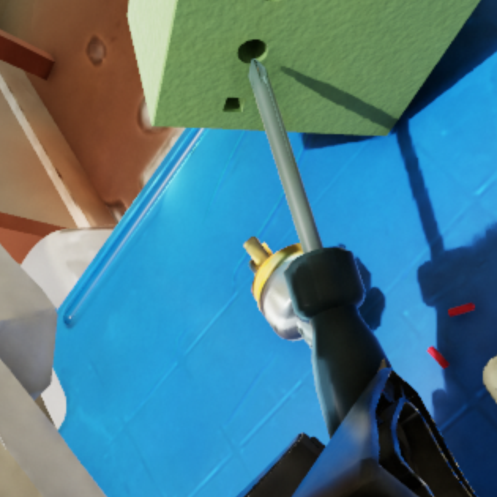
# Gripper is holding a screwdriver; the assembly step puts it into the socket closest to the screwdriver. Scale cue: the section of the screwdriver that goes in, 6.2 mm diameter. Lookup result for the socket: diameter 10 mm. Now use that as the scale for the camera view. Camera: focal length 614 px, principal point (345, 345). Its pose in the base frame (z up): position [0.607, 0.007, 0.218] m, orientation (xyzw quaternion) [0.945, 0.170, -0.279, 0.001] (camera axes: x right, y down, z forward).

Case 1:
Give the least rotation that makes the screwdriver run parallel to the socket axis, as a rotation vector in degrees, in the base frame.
[-4, -4, 2]

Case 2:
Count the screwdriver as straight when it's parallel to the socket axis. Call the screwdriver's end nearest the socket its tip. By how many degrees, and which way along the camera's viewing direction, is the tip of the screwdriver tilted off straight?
6° toward the camera

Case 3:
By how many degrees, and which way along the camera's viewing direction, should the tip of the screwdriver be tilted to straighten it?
6° away from the camera

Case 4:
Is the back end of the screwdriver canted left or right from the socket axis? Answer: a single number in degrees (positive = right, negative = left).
+1

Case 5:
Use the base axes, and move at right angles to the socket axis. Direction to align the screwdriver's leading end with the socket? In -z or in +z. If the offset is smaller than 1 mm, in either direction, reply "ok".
ok

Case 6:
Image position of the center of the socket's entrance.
(252, 51)

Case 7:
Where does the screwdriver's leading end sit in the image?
(253, 59)

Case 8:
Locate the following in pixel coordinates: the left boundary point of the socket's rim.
(237, 56)

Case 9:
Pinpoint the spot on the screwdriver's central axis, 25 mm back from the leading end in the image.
(275, 129)

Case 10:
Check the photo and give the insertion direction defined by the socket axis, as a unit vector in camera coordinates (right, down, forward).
[-0.27, -0.92, 0.27]

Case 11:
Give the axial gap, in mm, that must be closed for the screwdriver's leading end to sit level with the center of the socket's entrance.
3 mm

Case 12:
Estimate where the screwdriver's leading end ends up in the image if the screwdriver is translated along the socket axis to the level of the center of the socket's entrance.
(251, 52)
